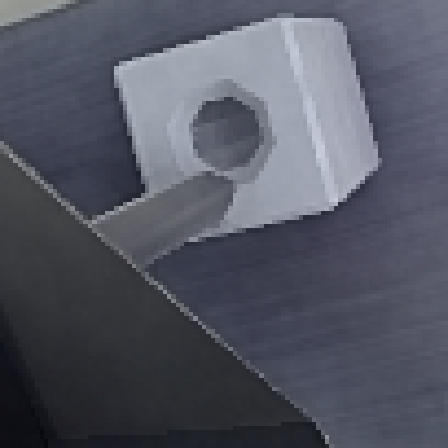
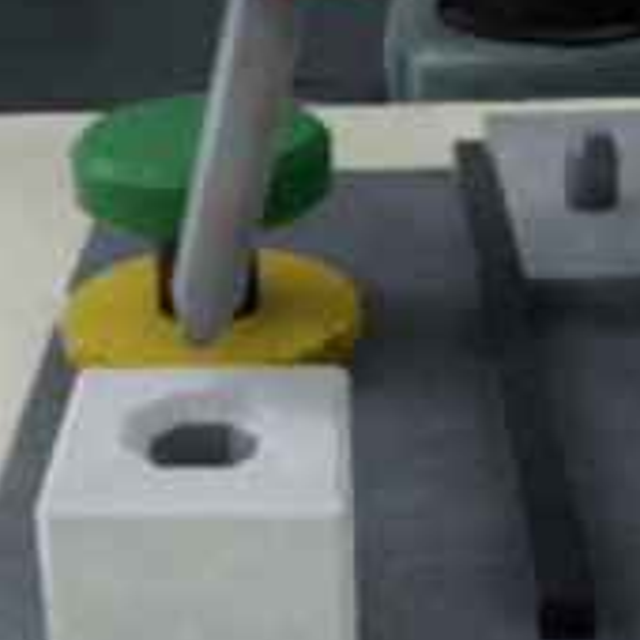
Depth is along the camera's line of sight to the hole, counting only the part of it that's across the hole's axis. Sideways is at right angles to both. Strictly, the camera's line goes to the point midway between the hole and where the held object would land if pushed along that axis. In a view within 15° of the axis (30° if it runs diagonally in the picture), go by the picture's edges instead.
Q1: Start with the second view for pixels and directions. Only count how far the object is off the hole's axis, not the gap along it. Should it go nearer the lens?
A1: Yes

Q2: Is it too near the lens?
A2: No

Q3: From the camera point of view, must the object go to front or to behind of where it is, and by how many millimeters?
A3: To front, 6 mm

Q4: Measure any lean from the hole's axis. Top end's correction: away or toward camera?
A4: toward

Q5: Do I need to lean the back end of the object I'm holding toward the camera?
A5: Yes.

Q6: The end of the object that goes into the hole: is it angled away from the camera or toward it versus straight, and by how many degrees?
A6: Toward the camera, 2°

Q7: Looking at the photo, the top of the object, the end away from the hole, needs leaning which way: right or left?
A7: left

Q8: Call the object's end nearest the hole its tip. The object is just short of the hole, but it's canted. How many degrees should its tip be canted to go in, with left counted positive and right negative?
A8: -14°

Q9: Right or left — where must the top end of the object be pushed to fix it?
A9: It must be pushed to the left.
